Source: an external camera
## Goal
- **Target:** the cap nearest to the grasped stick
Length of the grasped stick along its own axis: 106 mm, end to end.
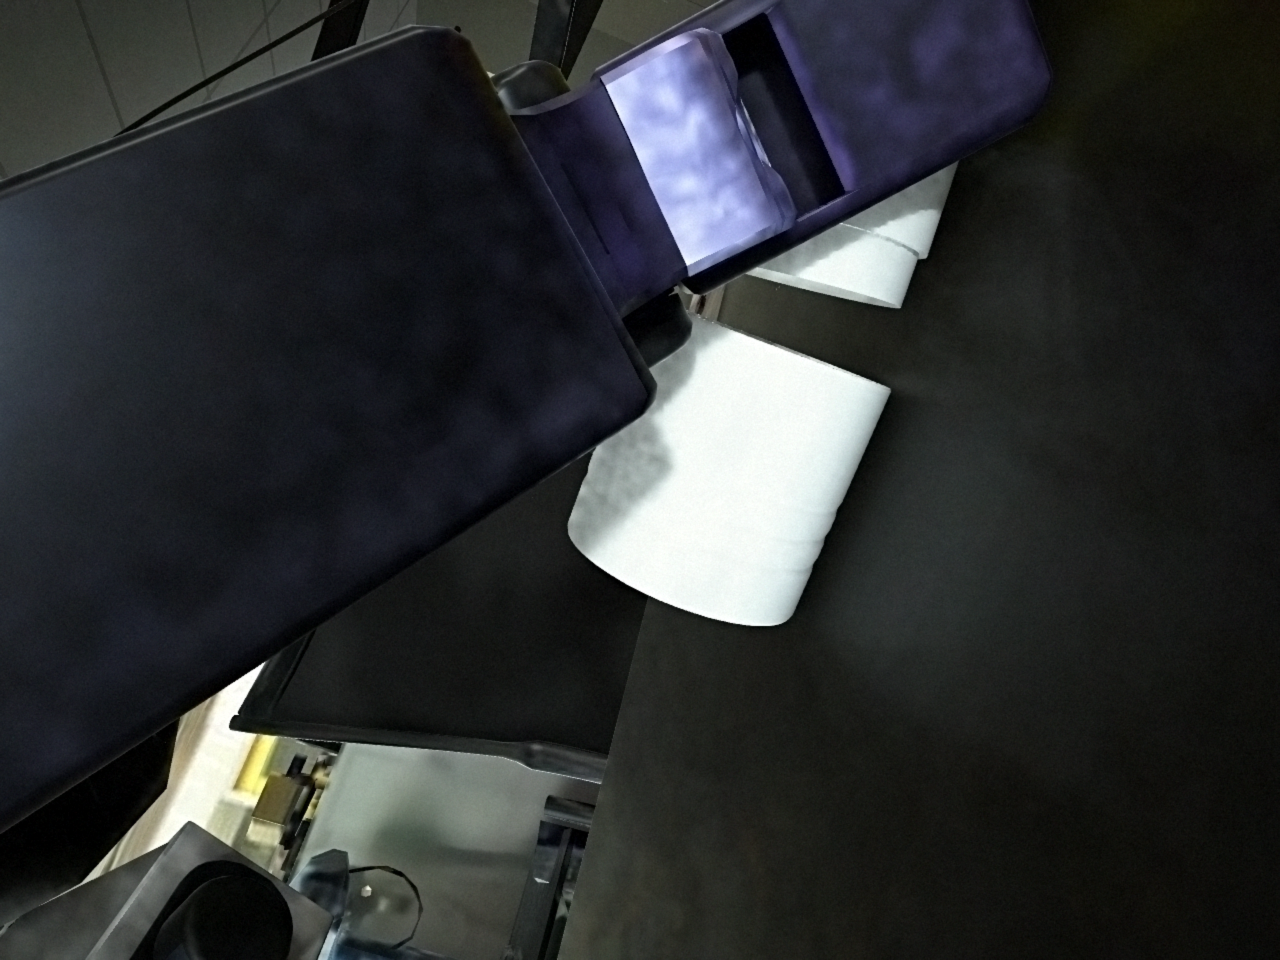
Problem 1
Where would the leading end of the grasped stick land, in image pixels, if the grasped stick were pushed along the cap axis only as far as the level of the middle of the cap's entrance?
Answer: x=771, y=343

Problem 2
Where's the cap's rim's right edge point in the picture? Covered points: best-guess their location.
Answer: x=881, y=385

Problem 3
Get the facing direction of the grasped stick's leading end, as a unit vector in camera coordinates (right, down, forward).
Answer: [-0.24, 0.95, 0.22]

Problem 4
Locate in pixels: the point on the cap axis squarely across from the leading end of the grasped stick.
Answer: x=791, y=285

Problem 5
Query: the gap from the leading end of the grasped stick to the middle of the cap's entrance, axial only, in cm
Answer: 0.7

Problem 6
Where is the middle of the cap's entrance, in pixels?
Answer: x=768, y=342

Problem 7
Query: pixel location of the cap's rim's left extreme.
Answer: x=658, y=300

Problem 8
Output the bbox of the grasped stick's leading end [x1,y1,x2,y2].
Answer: [692, 260, 899, 312]

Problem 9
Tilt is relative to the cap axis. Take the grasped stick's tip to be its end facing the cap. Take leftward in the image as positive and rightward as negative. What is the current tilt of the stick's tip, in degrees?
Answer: -6°

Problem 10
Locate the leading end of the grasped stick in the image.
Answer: x=794, y=286
